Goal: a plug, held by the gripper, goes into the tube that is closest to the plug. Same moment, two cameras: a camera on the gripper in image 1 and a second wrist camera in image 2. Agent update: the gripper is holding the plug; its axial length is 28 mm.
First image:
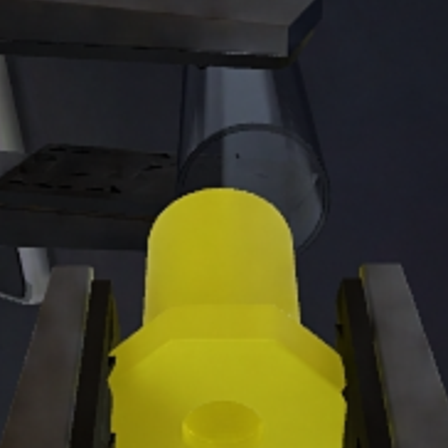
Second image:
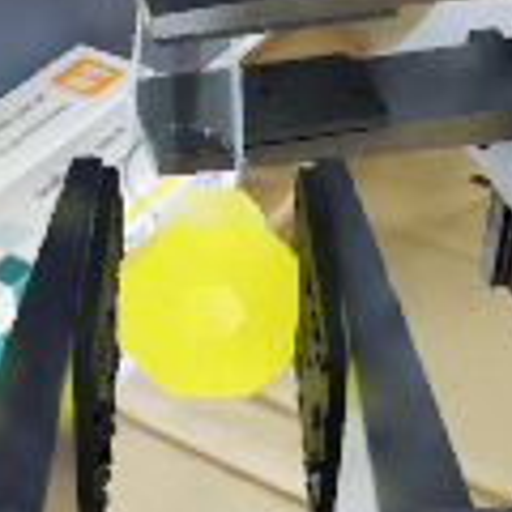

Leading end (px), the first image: [220, 244]
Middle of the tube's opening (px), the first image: [252, 199]
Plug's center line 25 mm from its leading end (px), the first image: [222, 405]
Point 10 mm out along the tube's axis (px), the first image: [255, 228]
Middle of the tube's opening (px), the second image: [183, 176]
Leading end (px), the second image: [210, 234]
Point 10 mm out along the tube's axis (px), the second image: [182, 215]
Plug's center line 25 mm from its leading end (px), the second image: [211, 303]
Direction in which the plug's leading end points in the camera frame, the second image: [0.06, -0.20, 0.98]
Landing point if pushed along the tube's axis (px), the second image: [210, 175]
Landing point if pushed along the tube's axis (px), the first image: [219, 200]
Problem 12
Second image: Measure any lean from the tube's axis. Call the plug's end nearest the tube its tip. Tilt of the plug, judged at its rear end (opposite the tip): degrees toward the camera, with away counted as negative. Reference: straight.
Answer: 17°
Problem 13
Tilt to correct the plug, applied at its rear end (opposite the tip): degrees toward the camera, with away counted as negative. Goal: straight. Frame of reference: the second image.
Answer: -17°
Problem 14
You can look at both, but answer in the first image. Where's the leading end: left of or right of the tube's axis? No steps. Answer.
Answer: Left
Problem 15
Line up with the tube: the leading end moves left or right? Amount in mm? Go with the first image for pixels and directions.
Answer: Right, 4.1 mm
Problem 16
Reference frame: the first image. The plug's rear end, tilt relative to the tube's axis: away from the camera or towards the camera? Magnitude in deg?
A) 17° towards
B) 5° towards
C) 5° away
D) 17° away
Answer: D
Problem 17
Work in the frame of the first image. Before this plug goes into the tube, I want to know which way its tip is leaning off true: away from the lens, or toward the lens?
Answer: Toward the lens
